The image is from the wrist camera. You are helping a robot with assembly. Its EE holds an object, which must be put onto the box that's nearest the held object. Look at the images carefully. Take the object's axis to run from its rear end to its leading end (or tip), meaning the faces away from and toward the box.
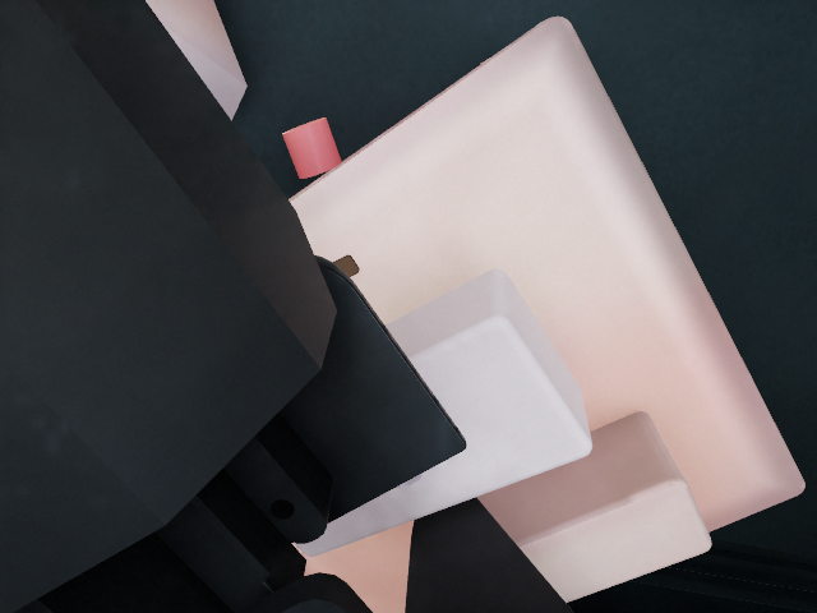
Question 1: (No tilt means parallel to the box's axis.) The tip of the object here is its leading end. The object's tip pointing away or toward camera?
toward

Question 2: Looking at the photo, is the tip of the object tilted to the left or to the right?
To the right.

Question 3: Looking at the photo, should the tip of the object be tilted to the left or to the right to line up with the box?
To the left.

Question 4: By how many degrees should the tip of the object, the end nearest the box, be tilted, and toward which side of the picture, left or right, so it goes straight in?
2° to the left

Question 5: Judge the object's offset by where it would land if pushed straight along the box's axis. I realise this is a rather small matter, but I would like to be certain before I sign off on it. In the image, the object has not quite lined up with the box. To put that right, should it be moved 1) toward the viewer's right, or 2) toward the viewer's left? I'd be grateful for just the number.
1

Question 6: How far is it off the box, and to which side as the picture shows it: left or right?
13 mm to the left

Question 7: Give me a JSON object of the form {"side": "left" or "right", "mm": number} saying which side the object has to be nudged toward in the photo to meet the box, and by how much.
{"side": "right", "mm": 13}

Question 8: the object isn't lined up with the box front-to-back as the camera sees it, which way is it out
forward, toward the camera
